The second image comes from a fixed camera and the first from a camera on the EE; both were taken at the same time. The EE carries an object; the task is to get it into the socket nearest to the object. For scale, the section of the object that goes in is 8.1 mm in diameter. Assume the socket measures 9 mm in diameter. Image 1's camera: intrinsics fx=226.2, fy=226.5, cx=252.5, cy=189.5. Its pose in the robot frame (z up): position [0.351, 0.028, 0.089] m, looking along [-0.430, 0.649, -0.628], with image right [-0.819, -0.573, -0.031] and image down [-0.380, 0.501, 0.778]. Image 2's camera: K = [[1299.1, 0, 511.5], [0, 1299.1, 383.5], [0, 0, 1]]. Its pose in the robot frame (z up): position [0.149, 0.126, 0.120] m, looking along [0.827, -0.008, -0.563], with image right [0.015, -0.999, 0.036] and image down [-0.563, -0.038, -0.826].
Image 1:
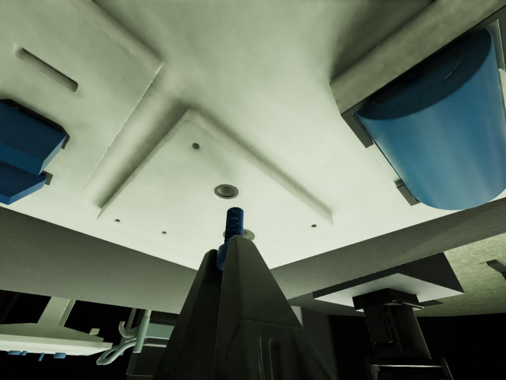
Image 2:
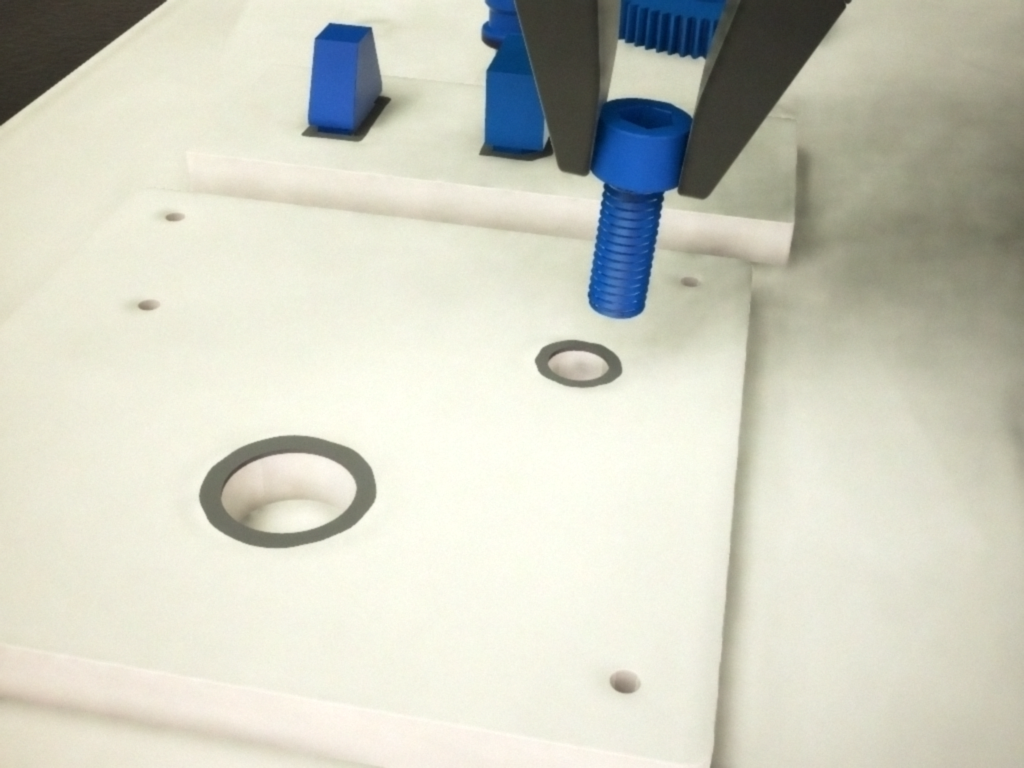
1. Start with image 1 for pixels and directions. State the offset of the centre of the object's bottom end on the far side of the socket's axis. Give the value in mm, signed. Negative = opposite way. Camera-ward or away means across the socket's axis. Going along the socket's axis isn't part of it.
-2
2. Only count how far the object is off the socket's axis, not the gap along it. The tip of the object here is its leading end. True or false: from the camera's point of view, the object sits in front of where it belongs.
True
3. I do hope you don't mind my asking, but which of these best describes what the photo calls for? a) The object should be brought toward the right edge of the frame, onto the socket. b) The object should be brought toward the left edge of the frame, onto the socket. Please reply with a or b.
b
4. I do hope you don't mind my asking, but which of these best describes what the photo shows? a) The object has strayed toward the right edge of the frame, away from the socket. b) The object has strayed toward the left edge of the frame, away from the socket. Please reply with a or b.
a
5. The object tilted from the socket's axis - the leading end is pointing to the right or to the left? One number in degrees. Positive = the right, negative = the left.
-1.4
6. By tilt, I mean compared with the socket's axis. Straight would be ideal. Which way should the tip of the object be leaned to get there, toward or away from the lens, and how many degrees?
Toward the lens, 2.9°
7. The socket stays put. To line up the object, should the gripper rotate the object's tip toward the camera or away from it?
Rotate the tip 2.9° toward the camera.
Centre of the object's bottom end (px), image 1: (235, 211)
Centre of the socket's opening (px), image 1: (226, 191)
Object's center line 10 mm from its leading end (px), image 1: (234, 229)
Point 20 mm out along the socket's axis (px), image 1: (222, 224)
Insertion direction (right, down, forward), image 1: [0.03, -0.78, 0.63]
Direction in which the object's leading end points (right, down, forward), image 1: [0.00, -0.75, 0.66]
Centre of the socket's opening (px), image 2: (578, 363)
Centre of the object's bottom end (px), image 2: (615, 303)
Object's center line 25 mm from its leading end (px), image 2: (642, 137)
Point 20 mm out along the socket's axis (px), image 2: (587, 243)
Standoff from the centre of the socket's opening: 13 mm
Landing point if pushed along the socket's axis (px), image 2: (608, 380)
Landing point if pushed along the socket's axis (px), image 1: (237, 190)
